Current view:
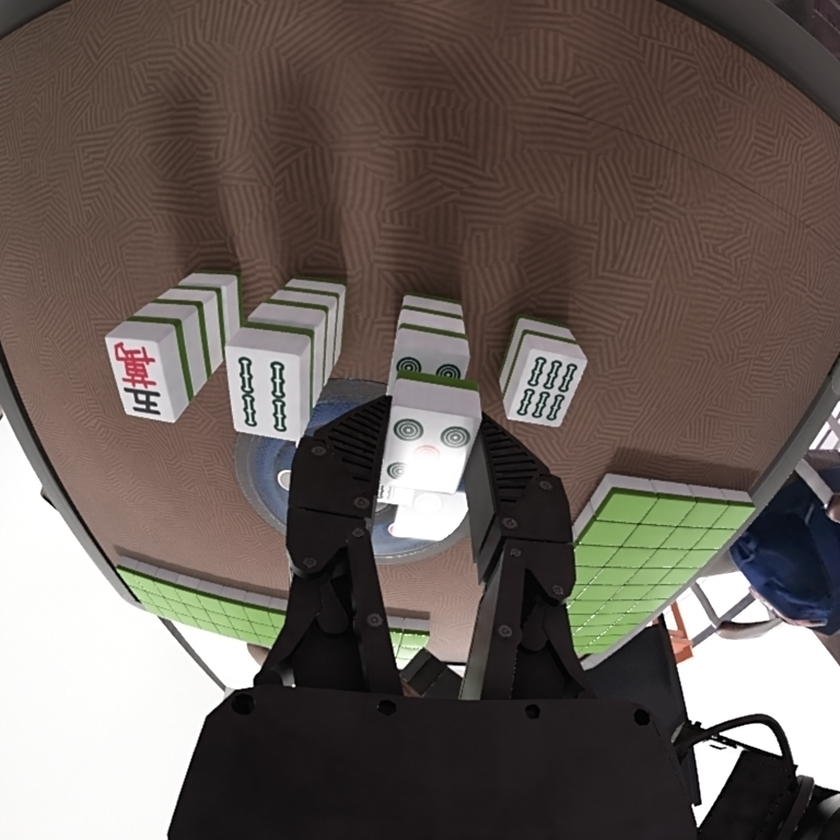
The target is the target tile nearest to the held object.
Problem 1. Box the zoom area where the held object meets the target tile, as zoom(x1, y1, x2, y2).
zoom(300, 300, 520, 520)
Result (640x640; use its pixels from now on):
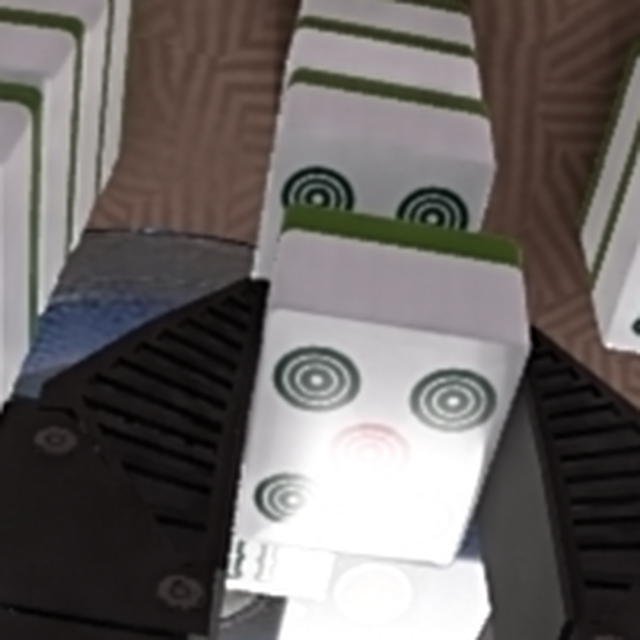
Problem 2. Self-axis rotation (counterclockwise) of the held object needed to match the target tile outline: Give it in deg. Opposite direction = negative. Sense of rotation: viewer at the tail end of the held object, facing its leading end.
0
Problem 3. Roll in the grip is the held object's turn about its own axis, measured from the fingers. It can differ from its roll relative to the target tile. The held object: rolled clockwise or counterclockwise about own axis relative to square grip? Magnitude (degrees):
1 degree counterclockwise
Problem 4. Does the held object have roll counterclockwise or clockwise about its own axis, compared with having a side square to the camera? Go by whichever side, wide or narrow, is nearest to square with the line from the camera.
clockwise
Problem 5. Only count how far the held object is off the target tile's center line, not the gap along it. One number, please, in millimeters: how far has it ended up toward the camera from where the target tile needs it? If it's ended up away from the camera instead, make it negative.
-2.8 mm
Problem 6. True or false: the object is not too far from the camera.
False
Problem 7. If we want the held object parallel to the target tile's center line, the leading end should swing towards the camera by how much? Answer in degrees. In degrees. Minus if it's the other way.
-3
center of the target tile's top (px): (362, 271)
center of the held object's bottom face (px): (376, 342)
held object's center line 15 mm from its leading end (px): (372, 406)
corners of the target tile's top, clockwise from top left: (278, 124), (499, 164), (434, 399), (240, 367)
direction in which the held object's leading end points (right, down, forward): [0.05, -0.65, 0.76]
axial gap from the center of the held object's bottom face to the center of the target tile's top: 16.0 mm
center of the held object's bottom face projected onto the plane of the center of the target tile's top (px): (378, 286)
